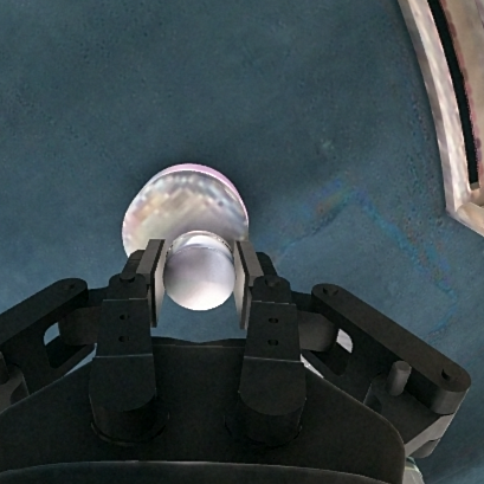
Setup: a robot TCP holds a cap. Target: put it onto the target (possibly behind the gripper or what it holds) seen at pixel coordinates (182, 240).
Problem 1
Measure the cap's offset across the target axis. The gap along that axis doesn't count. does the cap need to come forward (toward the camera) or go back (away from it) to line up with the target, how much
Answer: forward, 5.9 mm
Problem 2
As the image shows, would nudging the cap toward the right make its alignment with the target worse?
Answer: Yes
